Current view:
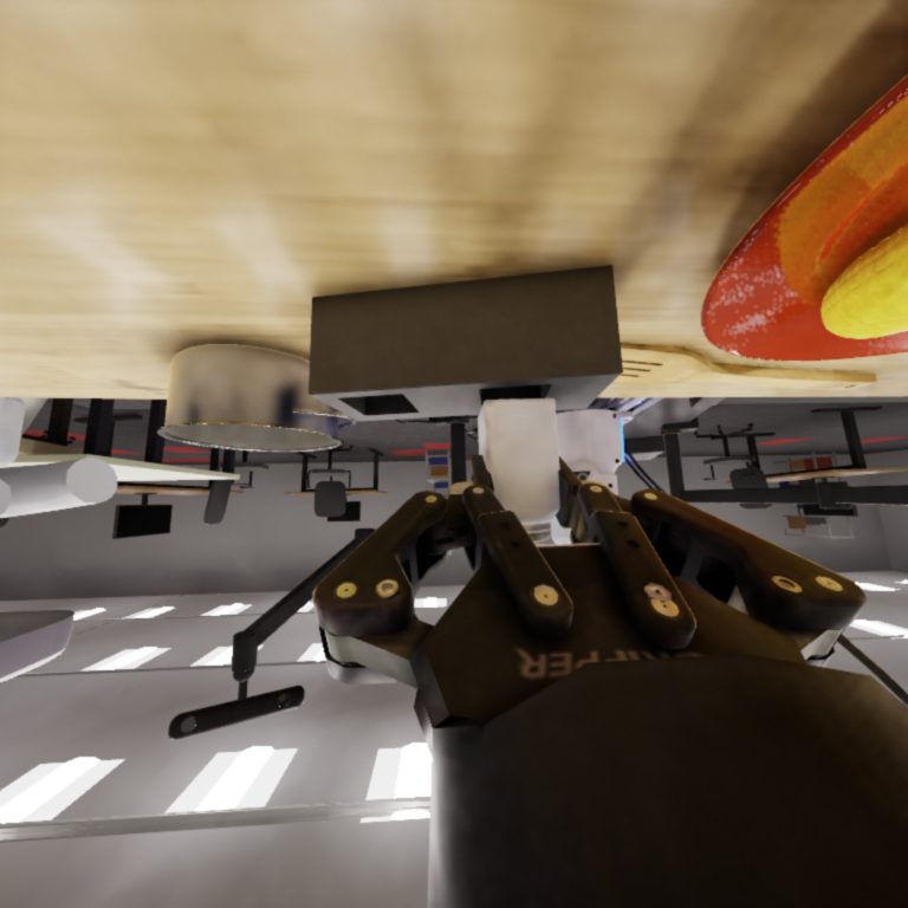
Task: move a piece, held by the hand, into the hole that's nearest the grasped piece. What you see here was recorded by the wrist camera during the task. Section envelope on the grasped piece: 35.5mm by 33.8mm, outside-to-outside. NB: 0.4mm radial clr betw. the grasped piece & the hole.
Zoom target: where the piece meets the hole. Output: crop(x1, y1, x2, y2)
crop(440, 360, 640, 560)
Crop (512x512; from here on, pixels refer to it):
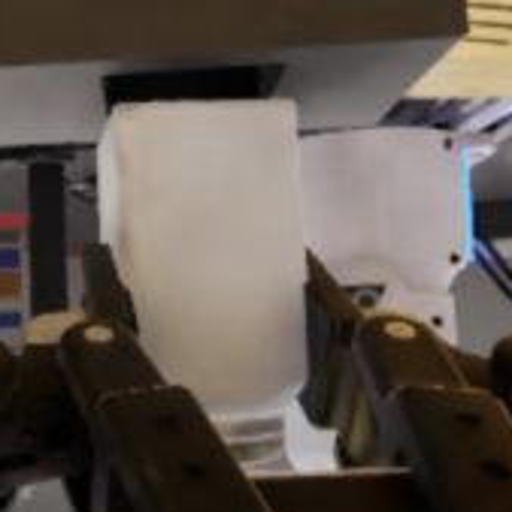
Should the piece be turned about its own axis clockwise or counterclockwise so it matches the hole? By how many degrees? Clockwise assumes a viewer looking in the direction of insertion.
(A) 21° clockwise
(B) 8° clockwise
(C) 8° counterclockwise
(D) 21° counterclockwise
C
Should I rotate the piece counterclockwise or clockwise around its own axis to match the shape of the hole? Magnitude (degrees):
Counterclockwise, 8°
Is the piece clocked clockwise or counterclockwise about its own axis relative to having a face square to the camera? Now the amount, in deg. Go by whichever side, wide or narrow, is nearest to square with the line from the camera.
Clockwise, 12°
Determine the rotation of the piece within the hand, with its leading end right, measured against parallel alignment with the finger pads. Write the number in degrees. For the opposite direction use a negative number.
-1
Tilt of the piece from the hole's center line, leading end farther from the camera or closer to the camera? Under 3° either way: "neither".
neither
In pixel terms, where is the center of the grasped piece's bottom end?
[186, 124]
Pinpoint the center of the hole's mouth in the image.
[187, 98]
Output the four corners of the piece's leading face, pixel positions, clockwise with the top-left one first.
[113, 101], [296, 97], [245, 142], [96, 146]
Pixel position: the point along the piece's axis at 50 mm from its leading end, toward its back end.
[199, 369]
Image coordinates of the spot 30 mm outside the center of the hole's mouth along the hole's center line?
[194, 240]
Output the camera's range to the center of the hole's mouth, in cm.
17.6 cm
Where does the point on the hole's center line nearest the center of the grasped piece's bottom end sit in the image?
[189, 126]
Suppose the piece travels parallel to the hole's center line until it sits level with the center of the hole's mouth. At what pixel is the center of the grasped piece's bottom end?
[184, 95]
